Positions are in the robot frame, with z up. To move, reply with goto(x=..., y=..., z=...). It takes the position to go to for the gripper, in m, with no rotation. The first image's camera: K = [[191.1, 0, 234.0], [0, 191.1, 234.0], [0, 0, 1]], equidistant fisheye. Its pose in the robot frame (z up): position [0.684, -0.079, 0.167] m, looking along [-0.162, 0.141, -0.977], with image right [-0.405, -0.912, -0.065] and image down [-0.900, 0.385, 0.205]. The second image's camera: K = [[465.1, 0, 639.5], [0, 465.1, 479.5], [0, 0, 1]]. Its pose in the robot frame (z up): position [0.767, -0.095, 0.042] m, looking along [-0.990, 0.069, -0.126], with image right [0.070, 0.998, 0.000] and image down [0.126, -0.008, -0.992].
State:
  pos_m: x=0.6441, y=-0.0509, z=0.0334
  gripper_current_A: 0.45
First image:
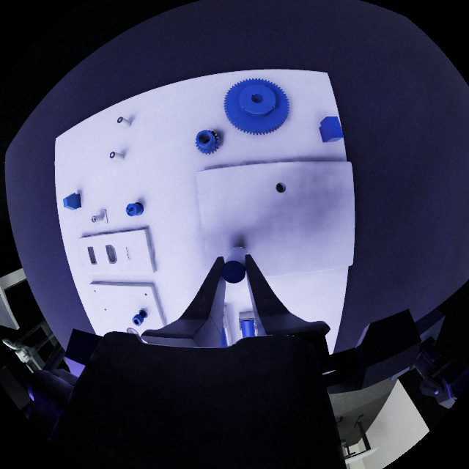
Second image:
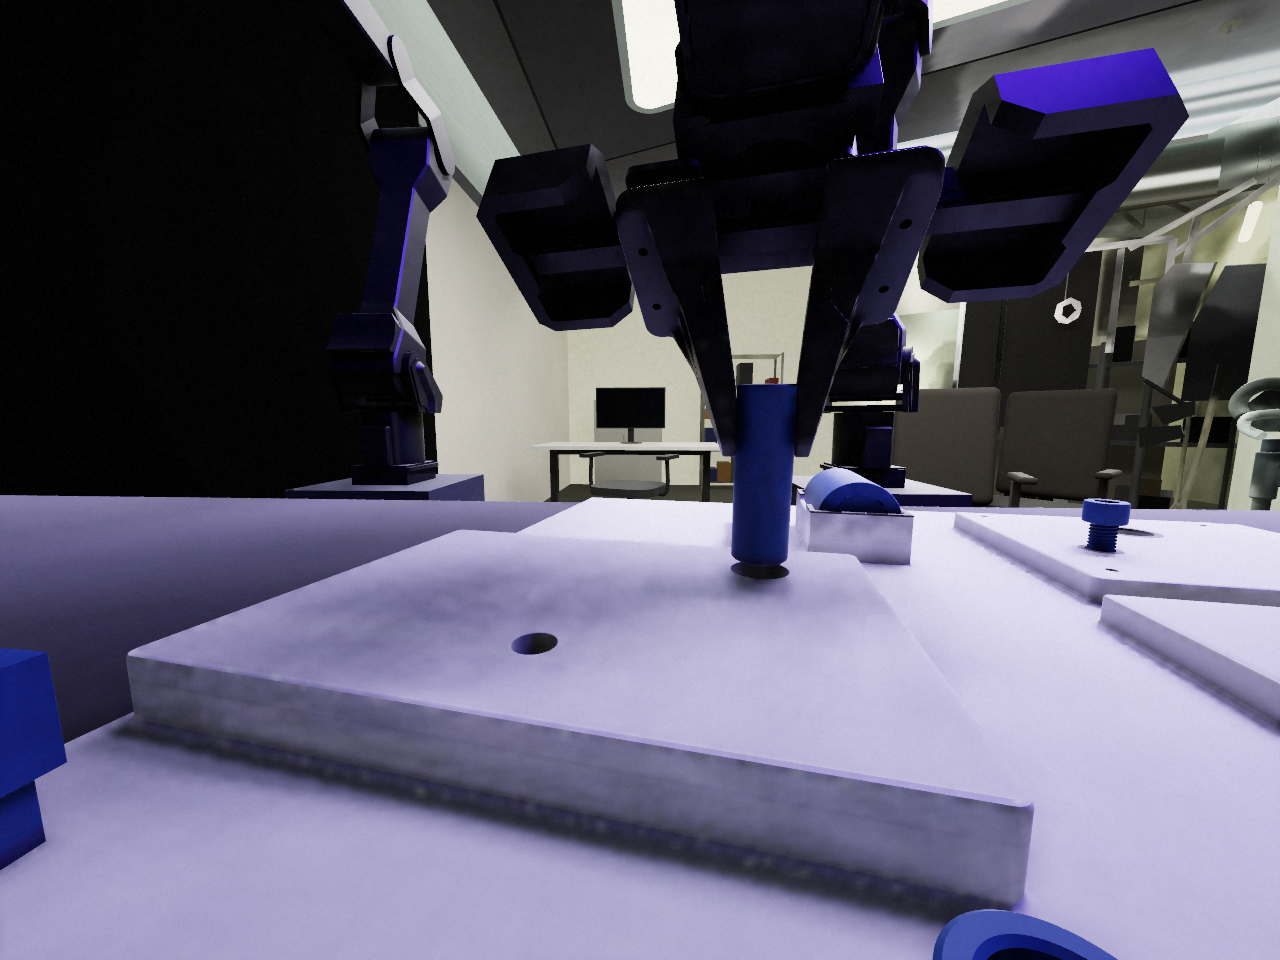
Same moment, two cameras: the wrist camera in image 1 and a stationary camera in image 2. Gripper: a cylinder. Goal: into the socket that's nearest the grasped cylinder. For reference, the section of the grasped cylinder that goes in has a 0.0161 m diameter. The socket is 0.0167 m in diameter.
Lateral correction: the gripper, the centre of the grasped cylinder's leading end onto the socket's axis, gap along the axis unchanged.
goto(x=0.6428, y=-0.0501, z=0.0334)
